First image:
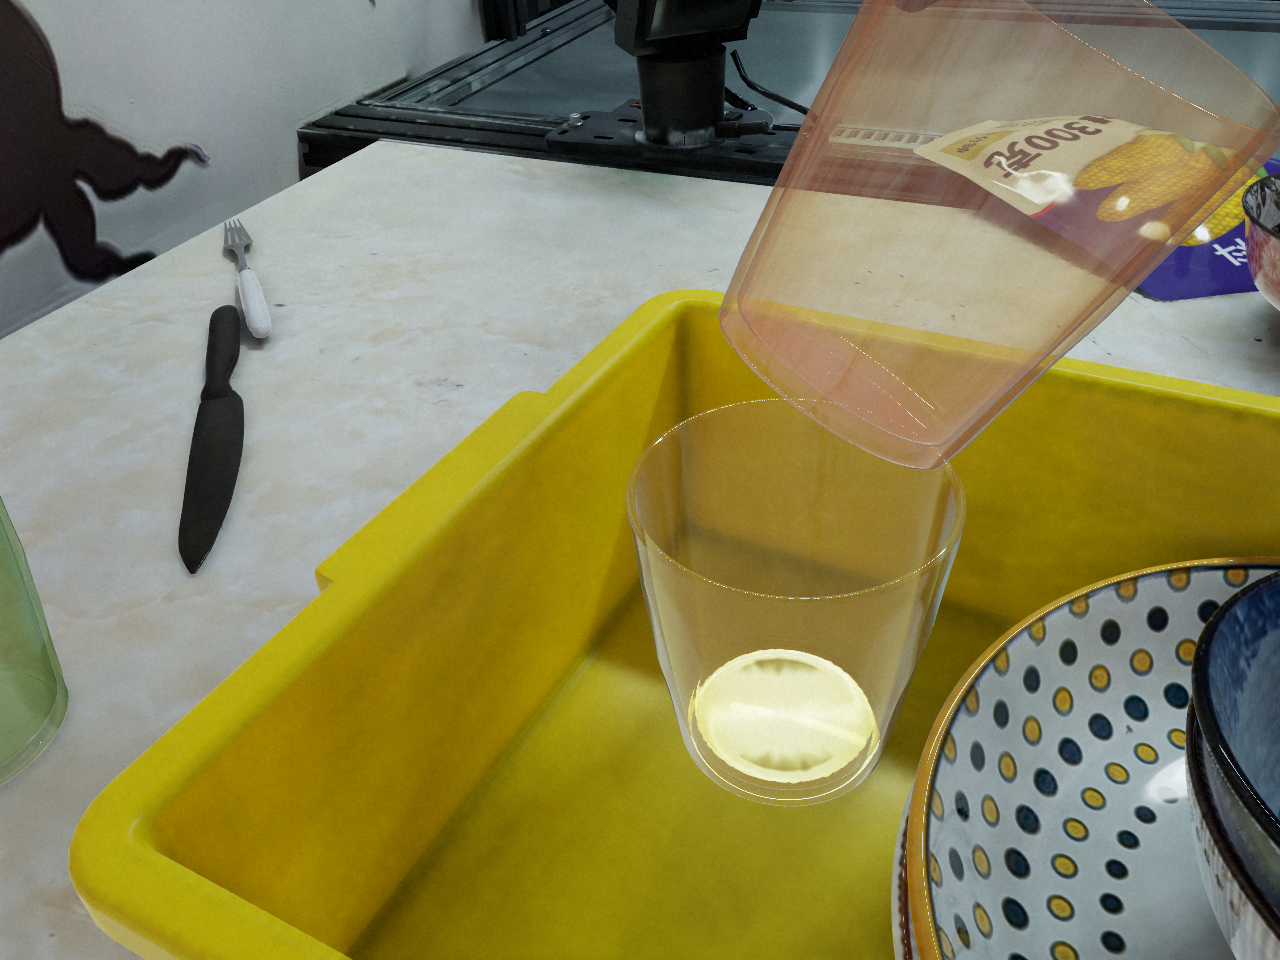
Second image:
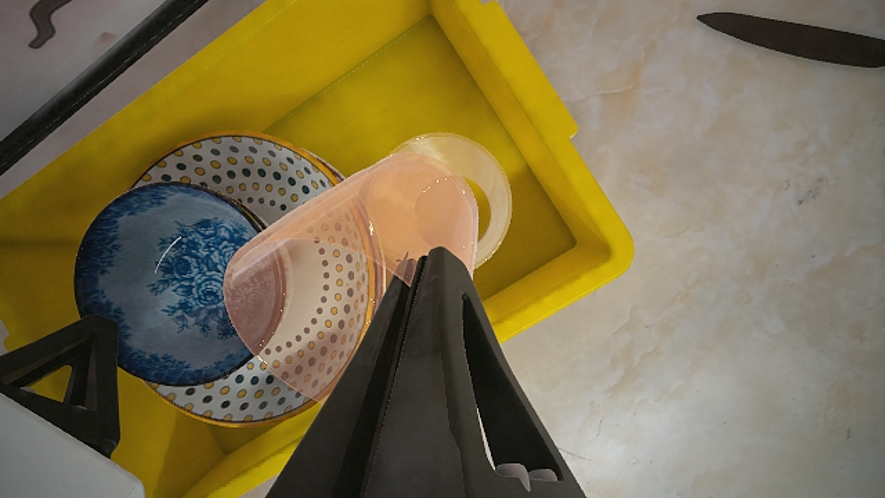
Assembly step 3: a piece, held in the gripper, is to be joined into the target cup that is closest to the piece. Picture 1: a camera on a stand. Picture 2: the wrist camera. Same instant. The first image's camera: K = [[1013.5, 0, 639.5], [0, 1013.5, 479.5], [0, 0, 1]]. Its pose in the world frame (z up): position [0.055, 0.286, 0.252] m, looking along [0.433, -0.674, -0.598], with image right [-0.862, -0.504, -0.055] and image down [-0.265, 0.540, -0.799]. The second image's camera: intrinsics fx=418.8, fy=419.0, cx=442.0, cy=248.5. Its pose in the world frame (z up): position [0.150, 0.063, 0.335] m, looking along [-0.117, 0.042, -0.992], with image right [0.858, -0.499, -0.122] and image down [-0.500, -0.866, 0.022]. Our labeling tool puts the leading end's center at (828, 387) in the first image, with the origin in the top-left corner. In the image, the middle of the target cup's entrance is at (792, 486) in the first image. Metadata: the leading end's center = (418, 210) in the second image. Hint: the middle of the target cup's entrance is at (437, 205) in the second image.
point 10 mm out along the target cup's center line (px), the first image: (793, 453)
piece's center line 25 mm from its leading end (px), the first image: (893, 297)
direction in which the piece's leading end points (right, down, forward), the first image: [-0.50, 0.76, 0.42]
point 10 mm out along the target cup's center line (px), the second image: (435, 204)
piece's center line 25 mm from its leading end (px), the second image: (401, 236)
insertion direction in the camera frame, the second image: [0.12, -0.02, 0.99]
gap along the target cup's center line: 30 mm
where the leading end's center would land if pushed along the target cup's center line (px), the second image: (428, 214)
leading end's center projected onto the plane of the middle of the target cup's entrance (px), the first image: (821, 491)
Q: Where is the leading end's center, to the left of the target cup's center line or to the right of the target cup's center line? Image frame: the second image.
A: left
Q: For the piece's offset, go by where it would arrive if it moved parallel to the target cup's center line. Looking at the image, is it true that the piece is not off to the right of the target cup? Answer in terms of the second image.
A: Yes
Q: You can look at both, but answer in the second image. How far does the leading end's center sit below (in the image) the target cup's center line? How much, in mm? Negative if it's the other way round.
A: +5
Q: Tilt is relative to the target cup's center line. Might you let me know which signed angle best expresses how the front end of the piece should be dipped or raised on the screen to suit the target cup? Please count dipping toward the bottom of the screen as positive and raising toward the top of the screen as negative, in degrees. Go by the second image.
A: +32.4°
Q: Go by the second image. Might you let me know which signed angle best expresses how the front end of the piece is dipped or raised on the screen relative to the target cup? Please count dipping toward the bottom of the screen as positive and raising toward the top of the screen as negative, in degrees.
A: -32.4°
